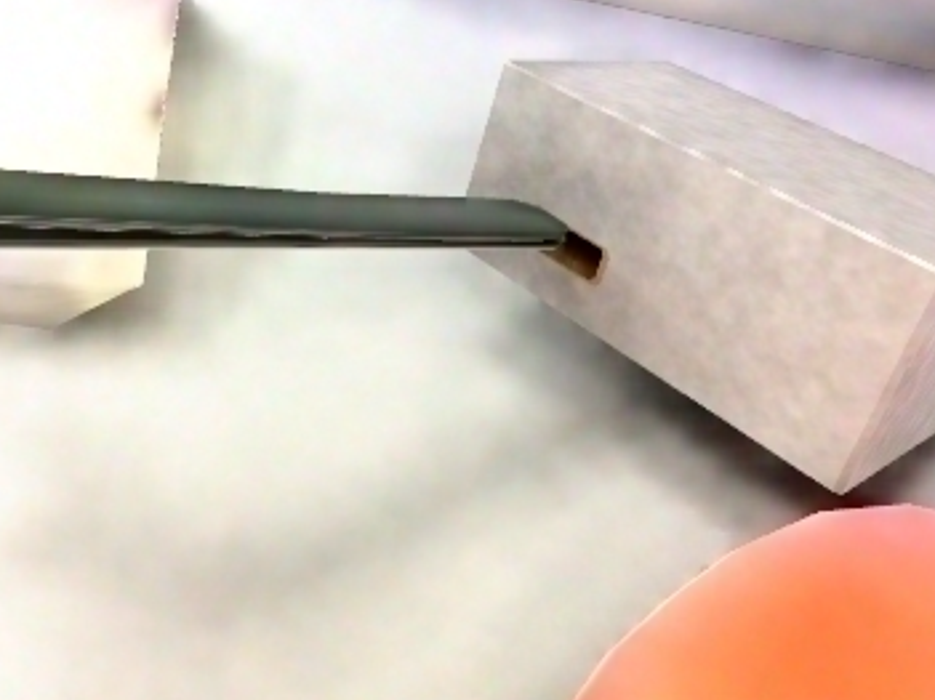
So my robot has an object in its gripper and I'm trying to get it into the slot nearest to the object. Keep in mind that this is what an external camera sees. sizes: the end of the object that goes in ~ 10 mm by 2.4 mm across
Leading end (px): (550, 224)
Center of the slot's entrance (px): (558, 242)
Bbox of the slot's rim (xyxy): [515, 203, 604, 282]
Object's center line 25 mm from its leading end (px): (347, 216)
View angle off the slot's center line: 38.2°
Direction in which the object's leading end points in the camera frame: [0.86, 0.02, 0.51]
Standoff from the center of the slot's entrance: 3.0 mm
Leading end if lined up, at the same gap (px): (541, 245)
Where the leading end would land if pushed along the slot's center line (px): (567, 221)
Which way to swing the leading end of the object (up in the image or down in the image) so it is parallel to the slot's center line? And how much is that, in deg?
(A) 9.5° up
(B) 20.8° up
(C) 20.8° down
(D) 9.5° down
A
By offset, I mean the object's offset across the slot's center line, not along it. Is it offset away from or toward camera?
Toward
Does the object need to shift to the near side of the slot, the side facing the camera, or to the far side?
far
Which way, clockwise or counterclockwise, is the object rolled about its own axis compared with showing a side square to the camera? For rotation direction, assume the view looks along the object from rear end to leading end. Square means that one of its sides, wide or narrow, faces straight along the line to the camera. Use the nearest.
Clockwise
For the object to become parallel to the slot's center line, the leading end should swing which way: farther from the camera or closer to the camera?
Farther
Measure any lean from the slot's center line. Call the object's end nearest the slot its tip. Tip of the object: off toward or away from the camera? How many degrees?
Toward, 11.9°
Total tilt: 15.2°
